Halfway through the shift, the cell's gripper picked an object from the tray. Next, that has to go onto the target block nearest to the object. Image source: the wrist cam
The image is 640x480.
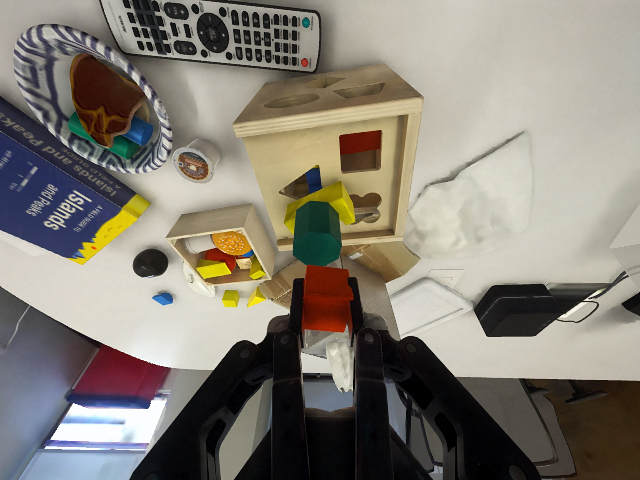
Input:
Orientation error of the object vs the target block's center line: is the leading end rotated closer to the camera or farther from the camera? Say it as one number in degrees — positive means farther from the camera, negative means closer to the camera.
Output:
13.8
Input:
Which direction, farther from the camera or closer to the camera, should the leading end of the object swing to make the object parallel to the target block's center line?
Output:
Closer
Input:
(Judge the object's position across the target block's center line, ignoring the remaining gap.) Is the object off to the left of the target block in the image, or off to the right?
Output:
It's off to the right.
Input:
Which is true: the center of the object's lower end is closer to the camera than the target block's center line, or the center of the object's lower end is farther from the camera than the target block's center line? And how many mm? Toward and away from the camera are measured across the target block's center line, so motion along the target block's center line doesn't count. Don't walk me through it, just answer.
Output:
Farther, 2 mm
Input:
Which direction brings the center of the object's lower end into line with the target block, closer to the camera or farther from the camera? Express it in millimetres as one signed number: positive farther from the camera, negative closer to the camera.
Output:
-2
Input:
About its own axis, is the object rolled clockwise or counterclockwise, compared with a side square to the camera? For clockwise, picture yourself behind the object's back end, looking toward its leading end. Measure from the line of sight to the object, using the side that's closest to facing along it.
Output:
Clockwise
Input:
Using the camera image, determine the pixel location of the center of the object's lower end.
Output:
[324, 283]
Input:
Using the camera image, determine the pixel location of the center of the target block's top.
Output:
[316, 250]
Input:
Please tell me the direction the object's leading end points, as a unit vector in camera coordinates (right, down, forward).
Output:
[-0.01, -0.50, 0.86]
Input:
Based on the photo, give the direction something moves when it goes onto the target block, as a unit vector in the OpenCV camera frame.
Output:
[0.01, -0.69, 0.72]
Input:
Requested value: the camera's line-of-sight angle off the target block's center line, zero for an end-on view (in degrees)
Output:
46.6°
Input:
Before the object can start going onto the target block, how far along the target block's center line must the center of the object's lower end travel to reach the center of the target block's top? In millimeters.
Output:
29 mm
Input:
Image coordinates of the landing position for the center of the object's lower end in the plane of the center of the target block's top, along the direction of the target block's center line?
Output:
[324, 253]
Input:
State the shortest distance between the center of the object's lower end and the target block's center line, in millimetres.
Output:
6 mm
